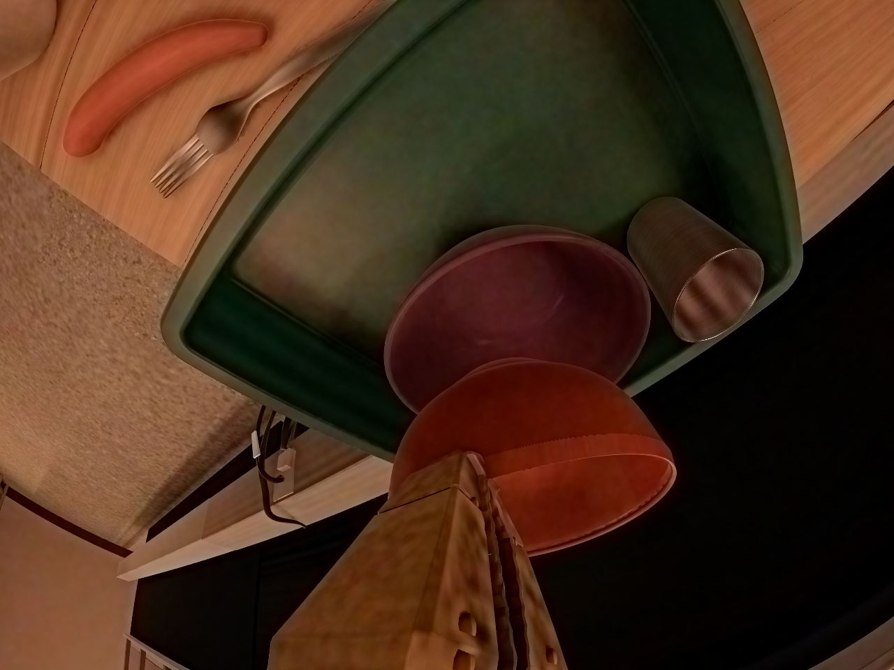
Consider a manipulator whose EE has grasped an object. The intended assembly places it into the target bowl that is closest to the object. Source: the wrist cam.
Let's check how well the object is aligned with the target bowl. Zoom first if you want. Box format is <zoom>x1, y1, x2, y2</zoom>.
<zoom>290, 100, 750, 560</zoom>
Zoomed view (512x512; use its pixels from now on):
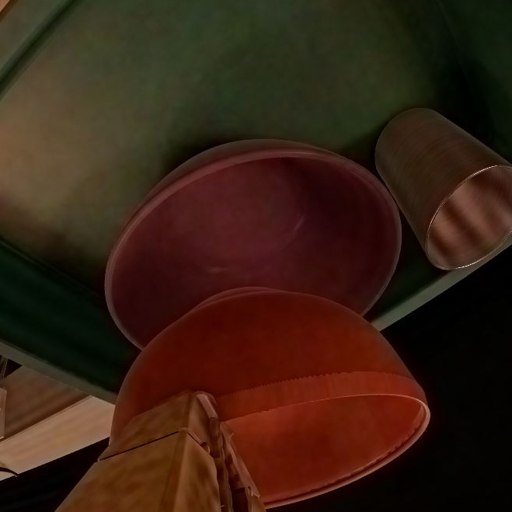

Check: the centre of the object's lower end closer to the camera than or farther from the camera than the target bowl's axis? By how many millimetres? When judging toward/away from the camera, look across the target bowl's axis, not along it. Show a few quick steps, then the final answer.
Leading end at (240, 326), target bowl at (262, 287)
Gap along the axis ≈ 6.7 mm
Pushed straight in, it lands at (238, 317)
Its miss has a component of 21.6 px farther from the camera
Scale that way ≈ 1.21 px/mm
Offset = 21.6 / 1.21 = 17.9 mm
Answer: Farther, 17.9 mm

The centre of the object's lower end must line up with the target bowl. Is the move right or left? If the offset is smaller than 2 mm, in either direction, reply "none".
Right

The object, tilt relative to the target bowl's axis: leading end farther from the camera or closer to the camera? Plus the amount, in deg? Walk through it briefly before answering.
If it were straight, the object would be seen about 53° from end-on
It's seen about 54° from end-on
Its rear end leans 54 - 53 = 1° farther from the camera, so its leading end points closer to the camera
Answer: Closer, 1 degree

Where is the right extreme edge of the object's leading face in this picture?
(300, 309)

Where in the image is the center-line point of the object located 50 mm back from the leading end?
(260, 410)

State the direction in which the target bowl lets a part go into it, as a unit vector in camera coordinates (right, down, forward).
[-0.09, -0.68, 0.73]

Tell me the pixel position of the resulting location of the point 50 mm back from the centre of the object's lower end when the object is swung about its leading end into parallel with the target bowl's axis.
(260, 410)
